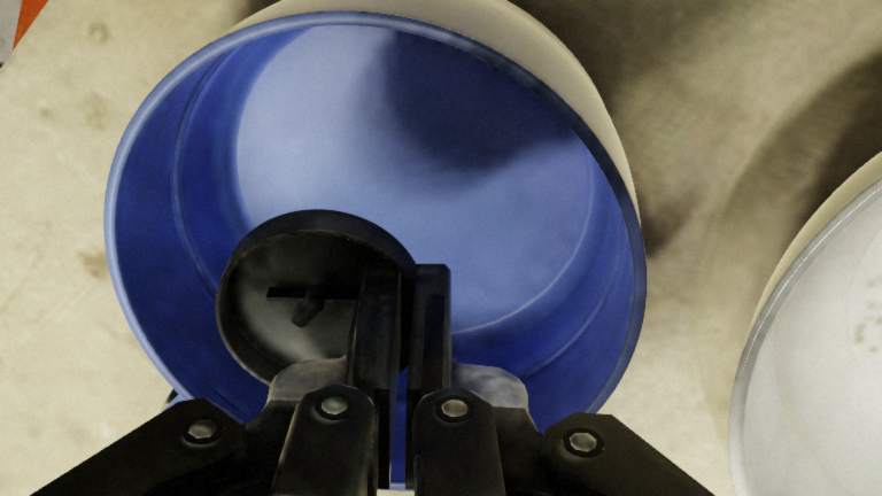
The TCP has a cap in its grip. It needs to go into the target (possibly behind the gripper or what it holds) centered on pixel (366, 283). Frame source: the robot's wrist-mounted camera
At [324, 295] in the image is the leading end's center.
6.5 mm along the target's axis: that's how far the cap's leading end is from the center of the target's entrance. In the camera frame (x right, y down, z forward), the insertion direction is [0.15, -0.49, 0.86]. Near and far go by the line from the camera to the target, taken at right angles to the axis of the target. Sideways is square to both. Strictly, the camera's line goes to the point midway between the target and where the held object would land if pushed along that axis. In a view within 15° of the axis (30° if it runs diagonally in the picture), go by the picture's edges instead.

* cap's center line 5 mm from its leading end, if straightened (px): [317, 309]

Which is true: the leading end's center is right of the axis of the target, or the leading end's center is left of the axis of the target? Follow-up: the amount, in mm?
left, 6 mm

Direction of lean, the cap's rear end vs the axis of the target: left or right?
right

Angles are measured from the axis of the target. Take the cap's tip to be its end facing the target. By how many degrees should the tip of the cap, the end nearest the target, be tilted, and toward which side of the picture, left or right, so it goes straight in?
8° to the right
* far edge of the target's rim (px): [285, 458]
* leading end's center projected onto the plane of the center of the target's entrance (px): [332, 277]
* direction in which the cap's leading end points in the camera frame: [0.01, -0.52, 0.85]
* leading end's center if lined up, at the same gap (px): [358, 300]
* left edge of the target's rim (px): [120, 174]
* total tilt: 8°
